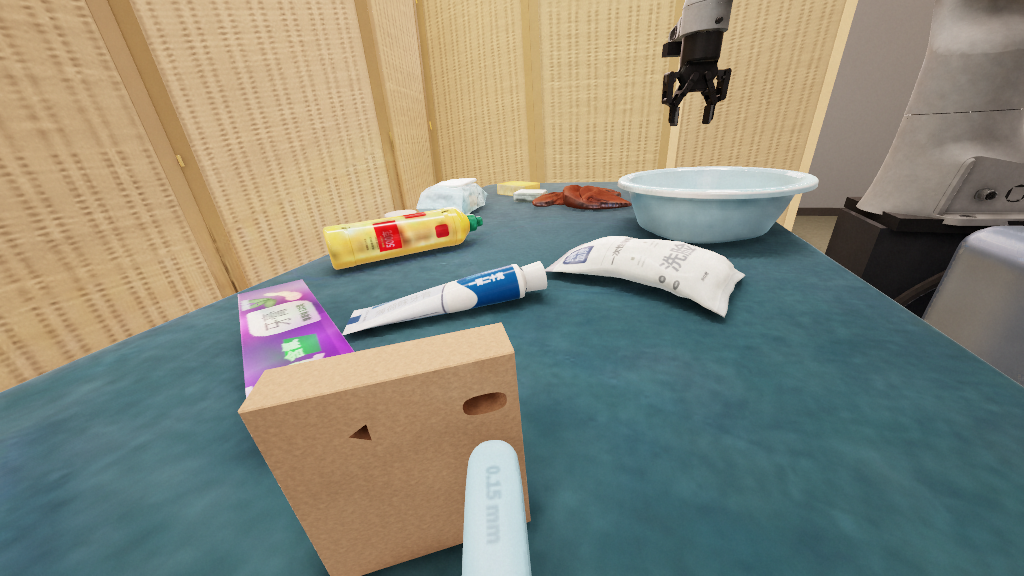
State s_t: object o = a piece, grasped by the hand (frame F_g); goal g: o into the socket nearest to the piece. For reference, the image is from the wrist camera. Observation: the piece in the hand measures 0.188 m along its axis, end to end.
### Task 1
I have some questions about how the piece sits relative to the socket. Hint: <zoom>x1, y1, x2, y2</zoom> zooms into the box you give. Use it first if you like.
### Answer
<zoom>360, 336, 600, 576</zoom>
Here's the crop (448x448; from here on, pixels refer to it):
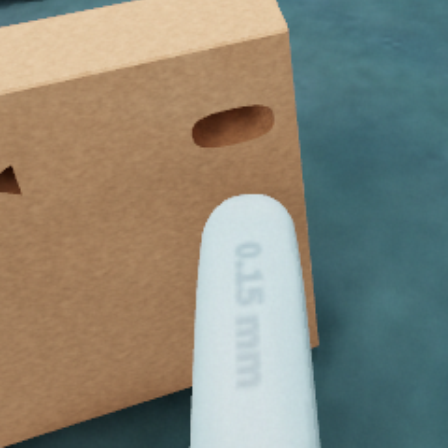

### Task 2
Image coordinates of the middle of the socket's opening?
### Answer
(233, 126)

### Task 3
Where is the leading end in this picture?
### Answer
(248, 197)

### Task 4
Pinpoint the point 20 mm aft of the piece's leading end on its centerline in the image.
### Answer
(248, 316)

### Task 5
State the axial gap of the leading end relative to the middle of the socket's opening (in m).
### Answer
0.016

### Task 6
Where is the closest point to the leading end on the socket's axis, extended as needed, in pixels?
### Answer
(250, 194)

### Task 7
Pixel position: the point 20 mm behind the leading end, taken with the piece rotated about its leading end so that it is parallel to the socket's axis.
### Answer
(276, 310)

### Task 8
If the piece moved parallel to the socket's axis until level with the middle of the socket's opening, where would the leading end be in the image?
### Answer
(232, 129)

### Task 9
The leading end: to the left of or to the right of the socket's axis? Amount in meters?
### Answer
0.000 m

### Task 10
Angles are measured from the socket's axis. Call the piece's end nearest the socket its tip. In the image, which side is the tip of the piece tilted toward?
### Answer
Right

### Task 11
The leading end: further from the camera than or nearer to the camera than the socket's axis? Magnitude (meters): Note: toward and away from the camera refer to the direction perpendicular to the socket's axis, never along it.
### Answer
0.001 m further

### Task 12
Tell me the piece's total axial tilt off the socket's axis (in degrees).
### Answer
11
